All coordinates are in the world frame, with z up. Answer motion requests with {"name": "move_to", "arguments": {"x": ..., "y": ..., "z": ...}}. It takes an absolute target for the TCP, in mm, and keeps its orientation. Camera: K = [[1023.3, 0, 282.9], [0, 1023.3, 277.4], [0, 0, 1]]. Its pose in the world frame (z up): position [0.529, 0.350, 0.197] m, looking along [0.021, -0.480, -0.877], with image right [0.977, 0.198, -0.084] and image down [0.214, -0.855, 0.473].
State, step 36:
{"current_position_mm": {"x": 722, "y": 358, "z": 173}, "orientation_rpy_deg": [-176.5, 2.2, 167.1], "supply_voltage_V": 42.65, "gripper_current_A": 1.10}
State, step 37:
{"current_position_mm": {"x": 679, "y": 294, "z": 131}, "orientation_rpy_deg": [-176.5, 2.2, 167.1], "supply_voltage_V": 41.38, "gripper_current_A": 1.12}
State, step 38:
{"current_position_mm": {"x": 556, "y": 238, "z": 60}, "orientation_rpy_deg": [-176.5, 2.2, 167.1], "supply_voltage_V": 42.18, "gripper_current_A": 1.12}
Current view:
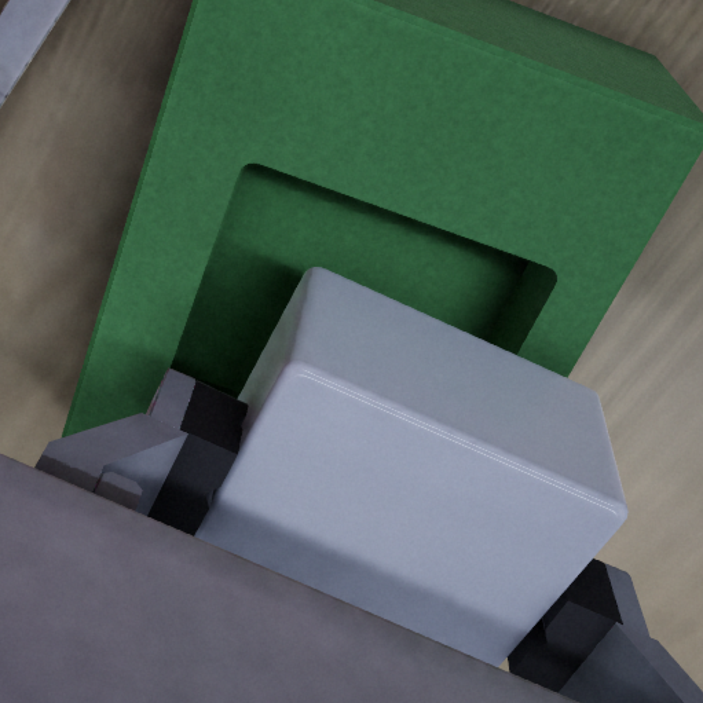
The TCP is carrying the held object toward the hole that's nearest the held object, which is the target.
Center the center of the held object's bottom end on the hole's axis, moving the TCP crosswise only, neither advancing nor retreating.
{"name": "move_to", "arguments": {"x": 545, "y": 251, "z": 60}}
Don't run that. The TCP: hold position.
{"name": "move_to", "arguments": {"x": 556, "y": 238, "z": 60}}
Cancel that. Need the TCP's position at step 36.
{"x": 722, "y": 358, "z": 173}
